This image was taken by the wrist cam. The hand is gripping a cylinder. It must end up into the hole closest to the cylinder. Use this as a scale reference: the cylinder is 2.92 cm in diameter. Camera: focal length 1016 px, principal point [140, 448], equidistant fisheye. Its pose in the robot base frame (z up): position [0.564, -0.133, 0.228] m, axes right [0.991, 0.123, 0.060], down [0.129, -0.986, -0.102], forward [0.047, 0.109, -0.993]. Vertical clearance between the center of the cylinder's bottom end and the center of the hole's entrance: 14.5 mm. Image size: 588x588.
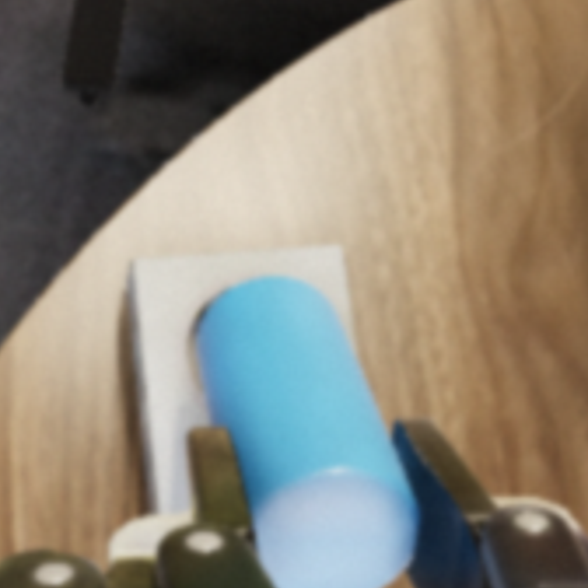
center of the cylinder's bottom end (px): [268, 339]
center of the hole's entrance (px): [256, 351]
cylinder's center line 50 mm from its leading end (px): [317, 503]
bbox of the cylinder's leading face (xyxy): [195, 273, 339, 399]
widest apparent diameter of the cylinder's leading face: 147 px
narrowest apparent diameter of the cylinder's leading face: 123 px
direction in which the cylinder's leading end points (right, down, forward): [-0.06, -0.61, 0.79]
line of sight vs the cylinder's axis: 33 degrees
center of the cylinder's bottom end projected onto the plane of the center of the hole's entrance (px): [255, 353]
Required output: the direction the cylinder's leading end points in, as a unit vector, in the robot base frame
[-0.10, 0.68, -0.73]
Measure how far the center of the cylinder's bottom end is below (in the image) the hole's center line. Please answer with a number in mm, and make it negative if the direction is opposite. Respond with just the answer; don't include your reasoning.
0
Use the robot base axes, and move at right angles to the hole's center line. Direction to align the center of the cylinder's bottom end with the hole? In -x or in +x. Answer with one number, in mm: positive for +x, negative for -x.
0
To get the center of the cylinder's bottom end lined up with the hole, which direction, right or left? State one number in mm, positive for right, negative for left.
0
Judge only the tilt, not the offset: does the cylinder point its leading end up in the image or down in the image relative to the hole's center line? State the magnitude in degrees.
up, 43 degrees
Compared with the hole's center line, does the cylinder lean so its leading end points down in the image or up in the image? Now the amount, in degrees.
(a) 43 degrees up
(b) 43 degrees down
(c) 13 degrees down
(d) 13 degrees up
a
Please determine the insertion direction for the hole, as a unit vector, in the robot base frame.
[0.00, 0.00, -1.00]
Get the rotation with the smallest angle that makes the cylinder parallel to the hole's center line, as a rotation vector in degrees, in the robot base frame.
[-43, -6, 0]
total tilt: 43 degrees
